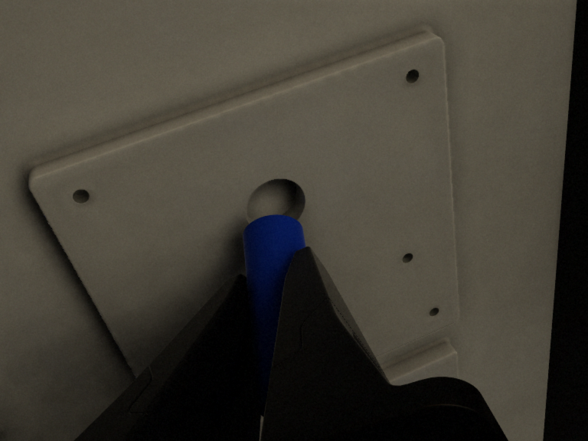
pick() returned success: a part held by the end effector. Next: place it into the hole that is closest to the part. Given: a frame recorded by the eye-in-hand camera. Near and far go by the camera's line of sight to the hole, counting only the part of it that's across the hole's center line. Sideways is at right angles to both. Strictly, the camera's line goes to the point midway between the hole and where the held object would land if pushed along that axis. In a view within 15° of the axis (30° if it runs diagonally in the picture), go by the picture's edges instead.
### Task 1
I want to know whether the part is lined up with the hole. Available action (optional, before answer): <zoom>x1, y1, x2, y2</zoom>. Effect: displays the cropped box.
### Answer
<zoom>160, 160, 350, 350</zoom>
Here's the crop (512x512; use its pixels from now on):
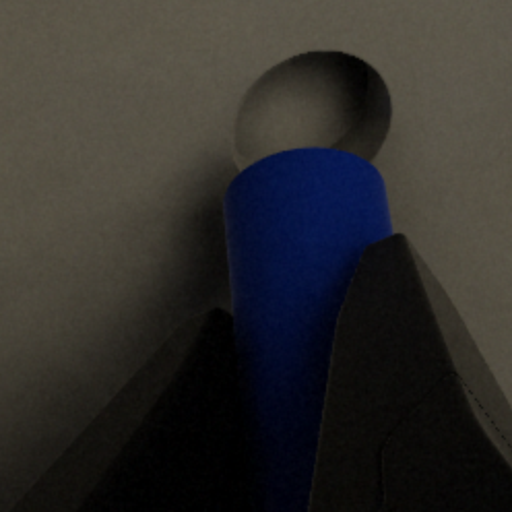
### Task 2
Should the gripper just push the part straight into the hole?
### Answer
No. Swing the part's back end 18.4° to the right and 12.2° nearer to the camera, pivoting on its leading end. Shift the part 4 mm to the right and 1 mm nearer to the camera. Then slide it straight in.
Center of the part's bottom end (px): (304, 195)
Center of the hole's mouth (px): (312, 126)
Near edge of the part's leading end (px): (269, 151)
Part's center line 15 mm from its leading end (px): (320, 322)
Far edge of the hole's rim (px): (346, 183)
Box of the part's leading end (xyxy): [223, 143, 385, 244]
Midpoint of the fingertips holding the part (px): (325, 293)
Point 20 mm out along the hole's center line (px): (379, 233)
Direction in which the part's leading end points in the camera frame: [-0.12, -0.78, 0.62]
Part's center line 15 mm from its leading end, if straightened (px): (354, 282)
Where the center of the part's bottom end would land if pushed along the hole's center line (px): (280, 155)
